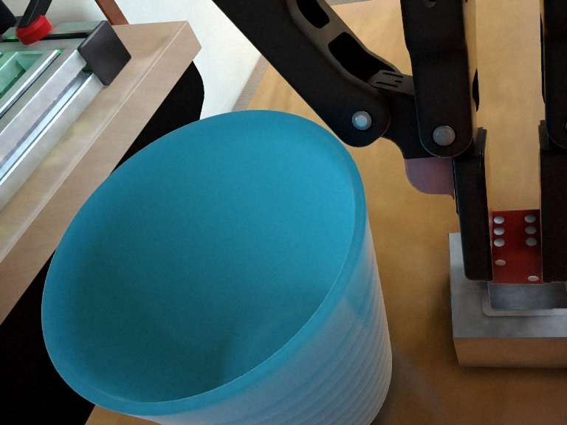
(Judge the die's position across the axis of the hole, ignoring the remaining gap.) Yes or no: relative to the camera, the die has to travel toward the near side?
Yes

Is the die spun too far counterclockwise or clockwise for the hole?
Clockwise

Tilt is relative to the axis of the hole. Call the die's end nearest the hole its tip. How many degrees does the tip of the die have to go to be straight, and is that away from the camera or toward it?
3.1°, away from the camera

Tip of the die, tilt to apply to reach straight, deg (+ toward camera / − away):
-3.1°

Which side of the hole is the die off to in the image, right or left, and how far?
Left, 2.3 mm

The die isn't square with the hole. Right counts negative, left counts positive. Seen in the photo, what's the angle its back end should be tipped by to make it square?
-2.1°
